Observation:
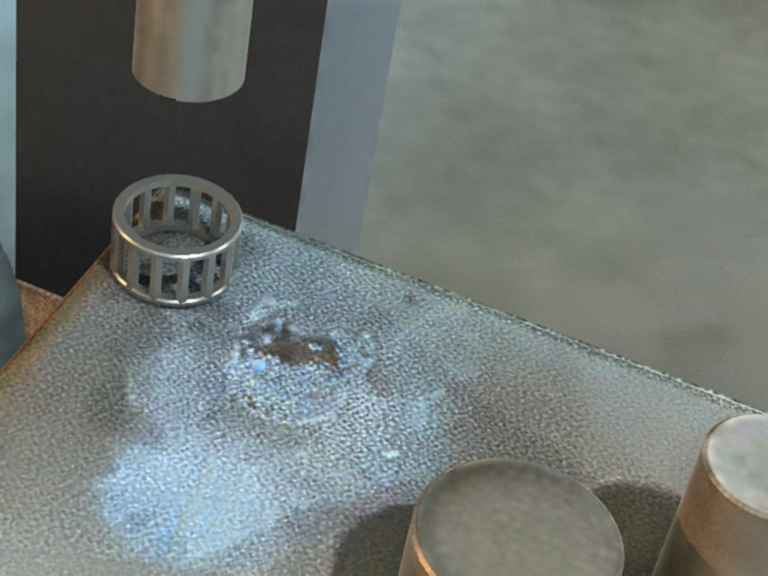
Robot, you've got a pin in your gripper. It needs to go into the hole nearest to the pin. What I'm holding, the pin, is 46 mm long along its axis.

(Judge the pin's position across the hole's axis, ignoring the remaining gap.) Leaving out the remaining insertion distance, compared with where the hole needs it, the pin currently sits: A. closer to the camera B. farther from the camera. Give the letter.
A
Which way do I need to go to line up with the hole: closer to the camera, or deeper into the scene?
Deeper into the scene.
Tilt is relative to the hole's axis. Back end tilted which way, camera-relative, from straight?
Away from the camera.
